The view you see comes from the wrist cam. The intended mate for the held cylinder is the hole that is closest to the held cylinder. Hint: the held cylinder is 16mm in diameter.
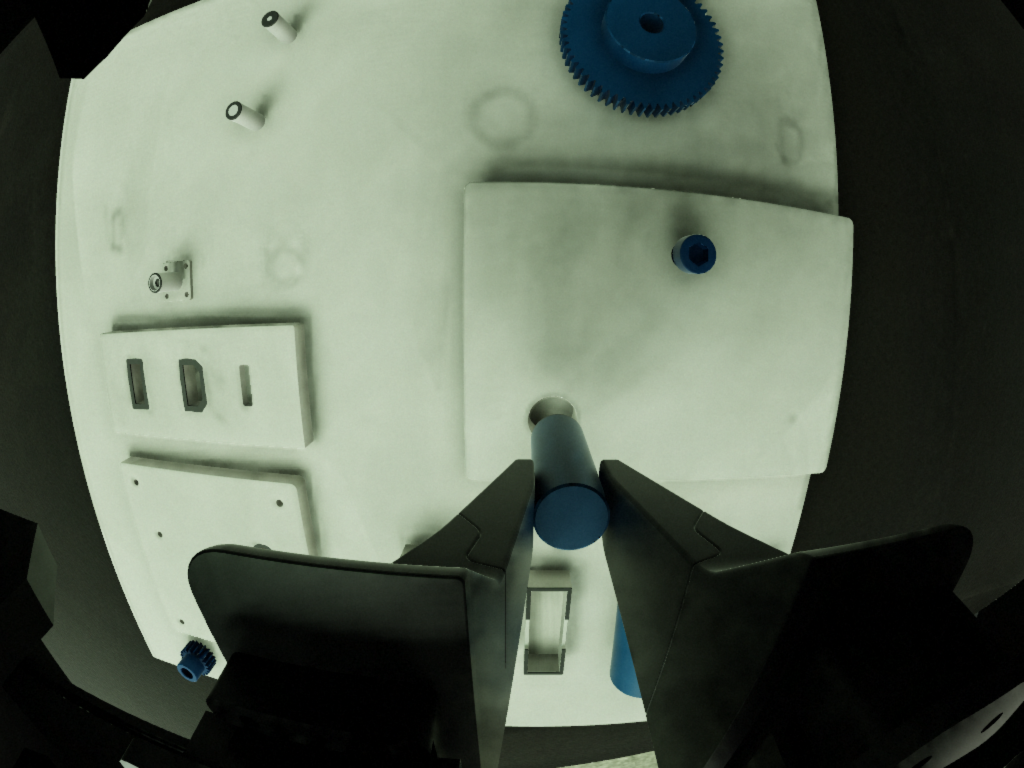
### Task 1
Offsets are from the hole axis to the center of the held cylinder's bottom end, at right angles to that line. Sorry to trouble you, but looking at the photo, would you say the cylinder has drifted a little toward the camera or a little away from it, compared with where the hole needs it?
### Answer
toward
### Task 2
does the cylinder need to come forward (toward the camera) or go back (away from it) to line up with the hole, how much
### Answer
back, 1.8 mm
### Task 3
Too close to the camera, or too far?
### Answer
Too close.
